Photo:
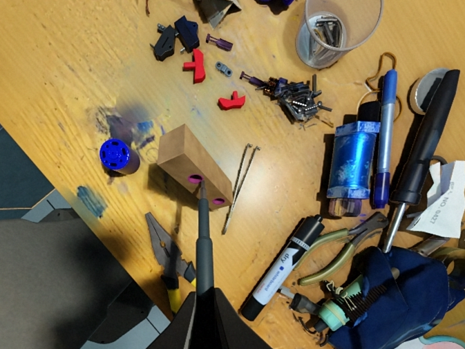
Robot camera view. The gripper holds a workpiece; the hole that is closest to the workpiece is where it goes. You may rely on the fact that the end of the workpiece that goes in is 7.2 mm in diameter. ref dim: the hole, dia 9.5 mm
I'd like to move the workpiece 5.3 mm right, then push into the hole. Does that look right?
Not yet. That move goes the wrong way. Swing the workpiece's tail end 4° to the far side, pivoting on its leading end. Move the workpiece 5.3 mm left. Then slide it straight in.
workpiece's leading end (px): (203, 180)
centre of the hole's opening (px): (195, 178)
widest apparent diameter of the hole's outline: 13 px
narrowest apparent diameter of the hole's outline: 8 px
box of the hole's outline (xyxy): [188, 174, 202, 182]
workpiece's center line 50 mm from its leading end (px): (204, 245)
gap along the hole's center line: 1.3 mm
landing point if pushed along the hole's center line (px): (203, 179)
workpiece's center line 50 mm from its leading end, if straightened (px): (203, 247)
